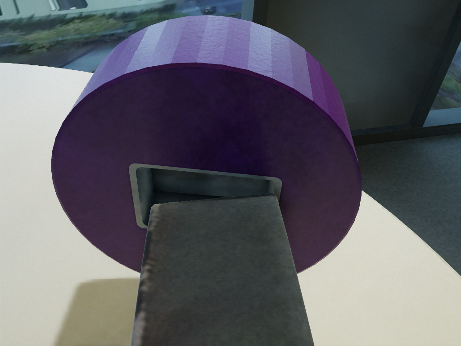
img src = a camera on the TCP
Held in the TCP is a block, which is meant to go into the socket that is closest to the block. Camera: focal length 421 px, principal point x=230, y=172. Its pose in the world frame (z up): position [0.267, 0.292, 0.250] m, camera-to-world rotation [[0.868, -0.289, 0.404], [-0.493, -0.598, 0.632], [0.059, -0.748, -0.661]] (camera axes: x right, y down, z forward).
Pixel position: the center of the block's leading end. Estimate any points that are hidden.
x=217, y=221
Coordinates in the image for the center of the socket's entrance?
x=205, y=203
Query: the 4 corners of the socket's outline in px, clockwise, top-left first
x=135, y=166, x=276, y=178, x=266, y=236, x=142, y=225
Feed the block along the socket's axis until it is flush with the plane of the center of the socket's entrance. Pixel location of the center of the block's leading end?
x=218, y=207
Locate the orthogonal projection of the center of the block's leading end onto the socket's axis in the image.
x=203, y=218
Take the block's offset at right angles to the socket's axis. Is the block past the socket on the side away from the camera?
Yes
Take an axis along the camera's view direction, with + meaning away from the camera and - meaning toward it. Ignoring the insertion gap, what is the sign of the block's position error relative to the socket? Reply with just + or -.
+
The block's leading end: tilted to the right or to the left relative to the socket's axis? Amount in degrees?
6 degrees left
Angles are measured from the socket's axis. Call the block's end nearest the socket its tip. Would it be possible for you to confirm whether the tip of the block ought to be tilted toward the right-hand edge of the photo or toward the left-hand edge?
It ought to be tilted toward the right-hand edge.
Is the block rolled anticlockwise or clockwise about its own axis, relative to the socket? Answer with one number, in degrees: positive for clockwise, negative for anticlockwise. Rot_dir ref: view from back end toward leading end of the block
-9
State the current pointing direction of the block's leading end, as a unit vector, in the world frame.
[0.45, 0.89, -0.12]
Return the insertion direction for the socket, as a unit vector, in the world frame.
[0.55, 0.84, 0.00]
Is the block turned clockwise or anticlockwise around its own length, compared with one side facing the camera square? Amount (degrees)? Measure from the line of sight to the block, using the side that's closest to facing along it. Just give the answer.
5 degrees anticlockwise
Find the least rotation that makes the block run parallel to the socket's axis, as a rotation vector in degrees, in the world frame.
[6, -4, -7]
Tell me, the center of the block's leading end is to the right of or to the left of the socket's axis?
Right
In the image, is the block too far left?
No
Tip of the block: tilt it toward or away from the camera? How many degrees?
Toward, 7°
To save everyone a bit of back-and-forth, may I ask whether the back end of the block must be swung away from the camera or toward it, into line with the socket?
Away
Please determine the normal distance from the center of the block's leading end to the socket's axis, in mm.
6.0
